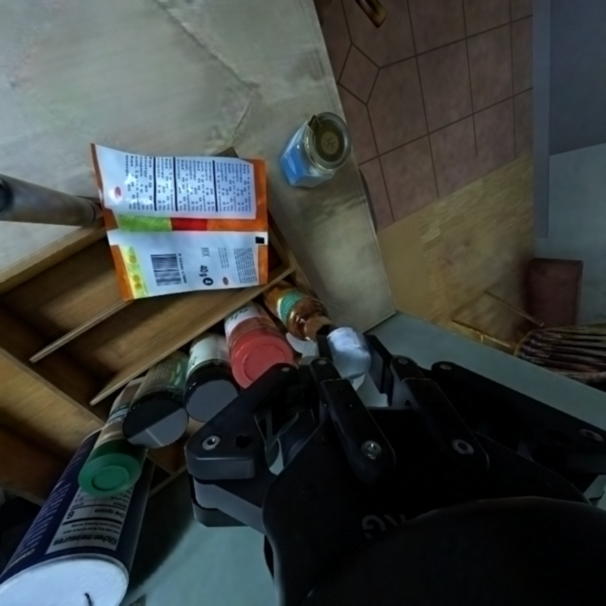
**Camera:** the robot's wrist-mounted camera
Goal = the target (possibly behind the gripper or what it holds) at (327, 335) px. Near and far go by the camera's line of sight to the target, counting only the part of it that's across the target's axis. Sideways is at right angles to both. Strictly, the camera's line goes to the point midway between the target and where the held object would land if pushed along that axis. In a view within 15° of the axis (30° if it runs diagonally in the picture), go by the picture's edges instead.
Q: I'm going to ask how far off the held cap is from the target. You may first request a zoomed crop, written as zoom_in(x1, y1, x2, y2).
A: zoom_in(300, 290, 400, 390)
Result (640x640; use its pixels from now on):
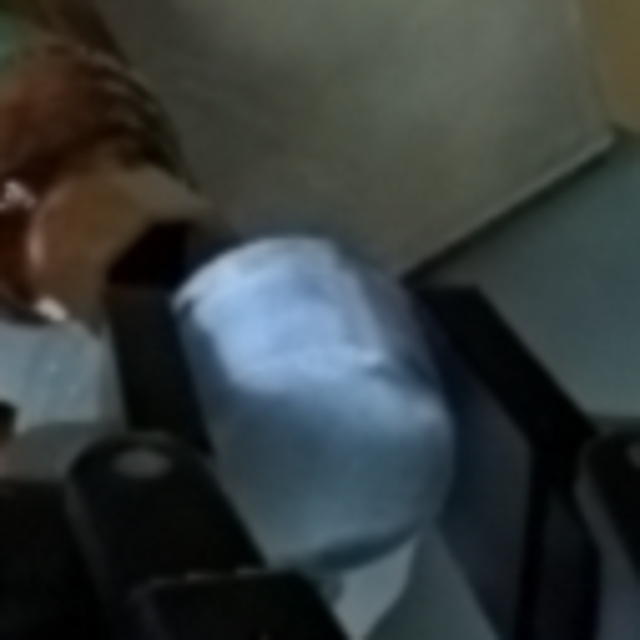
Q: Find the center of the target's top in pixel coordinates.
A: (174, 293)
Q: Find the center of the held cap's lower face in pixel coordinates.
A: (284, 354)
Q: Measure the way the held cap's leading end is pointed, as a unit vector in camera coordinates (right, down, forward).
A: [-0.02, -0.40, 0.92]
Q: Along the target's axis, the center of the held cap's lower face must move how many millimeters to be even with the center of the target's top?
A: 30 mm
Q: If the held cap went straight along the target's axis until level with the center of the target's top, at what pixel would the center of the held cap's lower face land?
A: (163, 257)
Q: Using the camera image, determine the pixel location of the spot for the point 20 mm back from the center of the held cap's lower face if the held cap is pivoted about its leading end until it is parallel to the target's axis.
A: (389, 439)
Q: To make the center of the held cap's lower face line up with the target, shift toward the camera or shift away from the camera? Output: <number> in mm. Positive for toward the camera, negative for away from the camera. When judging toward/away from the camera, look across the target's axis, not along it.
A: -5
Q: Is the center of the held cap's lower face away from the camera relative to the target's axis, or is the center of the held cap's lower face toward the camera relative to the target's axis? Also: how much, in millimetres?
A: toward, 5 mm
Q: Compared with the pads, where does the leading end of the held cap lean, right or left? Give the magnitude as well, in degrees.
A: 0 degrees
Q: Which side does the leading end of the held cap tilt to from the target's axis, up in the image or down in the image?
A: up
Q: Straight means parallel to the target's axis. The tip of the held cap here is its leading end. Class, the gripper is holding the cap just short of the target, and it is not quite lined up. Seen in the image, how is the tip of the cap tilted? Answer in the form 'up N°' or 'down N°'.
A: up 19°
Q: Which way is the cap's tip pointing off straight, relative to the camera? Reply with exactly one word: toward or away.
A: away
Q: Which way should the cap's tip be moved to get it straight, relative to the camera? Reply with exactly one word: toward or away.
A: toward
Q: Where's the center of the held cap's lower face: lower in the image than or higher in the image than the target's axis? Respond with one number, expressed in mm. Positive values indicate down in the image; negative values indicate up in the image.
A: -3
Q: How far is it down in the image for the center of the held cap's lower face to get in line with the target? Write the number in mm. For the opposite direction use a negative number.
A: 3
